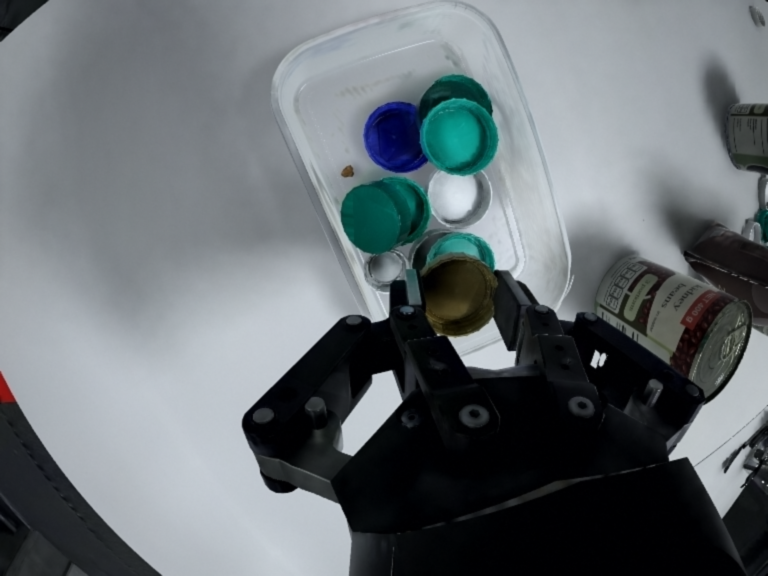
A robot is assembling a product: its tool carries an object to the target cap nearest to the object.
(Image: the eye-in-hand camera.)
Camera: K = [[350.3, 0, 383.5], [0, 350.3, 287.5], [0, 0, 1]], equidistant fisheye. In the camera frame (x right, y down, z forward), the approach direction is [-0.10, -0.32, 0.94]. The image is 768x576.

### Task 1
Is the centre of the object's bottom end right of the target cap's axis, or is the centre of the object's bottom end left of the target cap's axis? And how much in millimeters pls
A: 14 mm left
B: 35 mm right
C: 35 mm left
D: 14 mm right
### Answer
A
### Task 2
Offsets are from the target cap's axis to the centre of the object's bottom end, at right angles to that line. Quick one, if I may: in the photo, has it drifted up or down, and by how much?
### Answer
Down, 2 mm
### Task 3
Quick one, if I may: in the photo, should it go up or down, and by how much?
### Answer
Up, 2 mm
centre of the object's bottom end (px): x=454, y=289
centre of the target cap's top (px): x=463, y=269
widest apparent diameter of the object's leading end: 81 px
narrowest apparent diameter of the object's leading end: 74 px
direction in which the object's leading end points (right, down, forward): [0.03, -0.37, 0.93]
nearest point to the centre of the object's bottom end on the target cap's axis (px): x=481, y=285
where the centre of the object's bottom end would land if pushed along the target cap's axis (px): x=439, y=272
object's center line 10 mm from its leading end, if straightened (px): x=460, y=297
